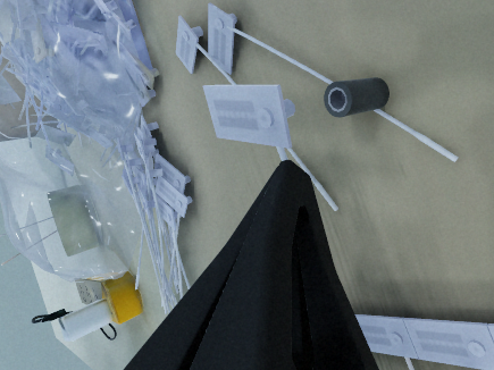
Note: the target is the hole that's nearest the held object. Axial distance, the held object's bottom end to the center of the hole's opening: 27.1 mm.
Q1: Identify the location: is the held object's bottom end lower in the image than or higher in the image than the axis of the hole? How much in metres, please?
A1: Higher, 0.0001 m

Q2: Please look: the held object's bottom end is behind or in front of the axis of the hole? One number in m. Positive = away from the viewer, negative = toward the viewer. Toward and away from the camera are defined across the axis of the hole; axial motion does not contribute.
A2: -0.0002

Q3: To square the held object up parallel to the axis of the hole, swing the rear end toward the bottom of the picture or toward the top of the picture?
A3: Up

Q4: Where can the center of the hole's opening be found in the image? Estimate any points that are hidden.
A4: (337, 99)

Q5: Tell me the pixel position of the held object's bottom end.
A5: (288, 107)

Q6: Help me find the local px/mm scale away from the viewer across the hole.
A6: 2.0

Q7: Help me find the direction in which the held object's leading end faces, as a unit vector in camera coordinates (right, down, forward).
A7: [0.61, -0.39, 0.69]

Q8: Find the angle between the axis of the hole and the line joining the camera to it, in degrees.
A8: 39°

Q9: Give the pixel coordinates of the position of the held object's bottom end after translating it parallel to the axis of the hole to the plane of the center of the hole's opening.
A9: (337, 99)

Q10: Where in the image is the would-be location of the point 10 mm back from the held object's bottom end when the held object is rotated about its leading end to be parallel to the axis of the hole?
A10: (266, 111)
